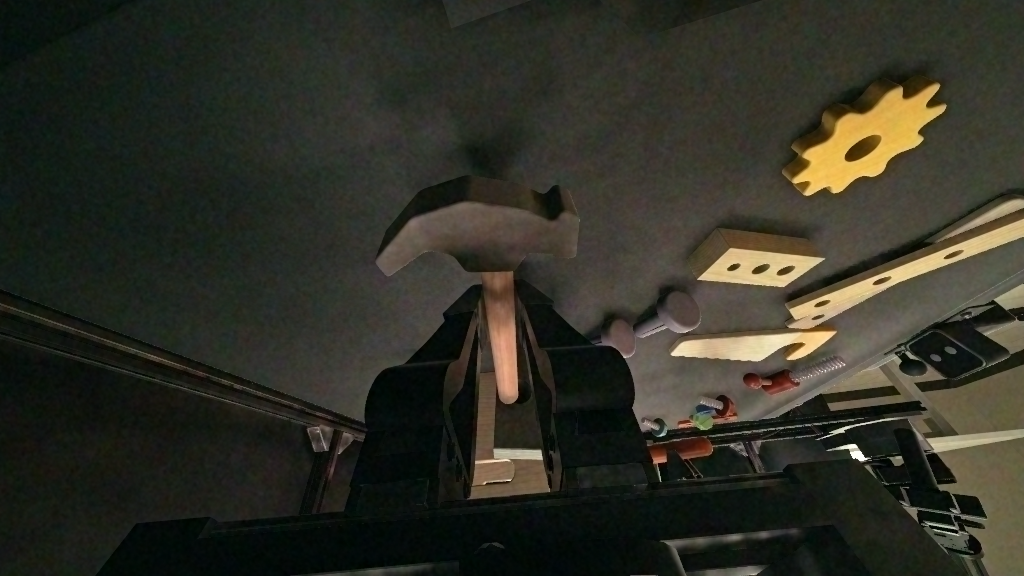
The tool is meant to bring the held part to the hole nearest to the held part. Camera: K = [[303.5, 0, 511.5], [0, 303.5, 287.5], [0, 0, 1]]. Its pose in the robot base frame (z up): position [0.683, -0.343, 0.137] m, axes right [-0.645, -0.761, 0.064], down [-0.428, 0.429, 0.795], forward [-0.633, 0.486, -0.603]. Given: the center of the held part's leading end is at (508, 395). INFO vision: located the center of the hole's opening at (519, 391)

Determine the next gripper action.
Swing the held part's rear end 4.8 degrees to the right and 6.1 degrees toward the viewer, pivoting on its leading end. Move the held part 7.3 mm to the right and 4.8 mm away from the viewer. Then push it straight in.
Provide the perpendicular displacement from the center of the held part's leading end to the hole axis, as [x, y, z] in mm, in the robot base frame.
[-5.4, -6.0, -3.4]
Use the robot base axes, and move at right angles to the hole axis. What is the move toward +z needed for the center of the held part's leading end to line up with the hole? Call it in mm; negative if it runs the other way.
-3.4
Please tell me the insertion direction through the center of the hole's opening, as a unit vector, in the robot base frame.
[-0.74, 0.67, 0.00]
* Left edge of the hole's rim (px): (507, 389)
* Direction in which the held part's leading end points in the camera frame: [0.03, 0.69, 0.72]
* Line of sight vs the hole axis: 18.8 degrees
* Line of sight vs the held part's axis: 24.5 degrees
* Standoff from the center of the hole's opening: 3.0 mm
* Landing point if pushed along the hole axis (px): (508, 396)
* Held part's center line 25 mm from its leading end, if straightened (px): (509, 382)
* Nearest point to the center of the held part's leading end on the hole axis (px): (519, 389)
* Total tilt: 7.7 degrees
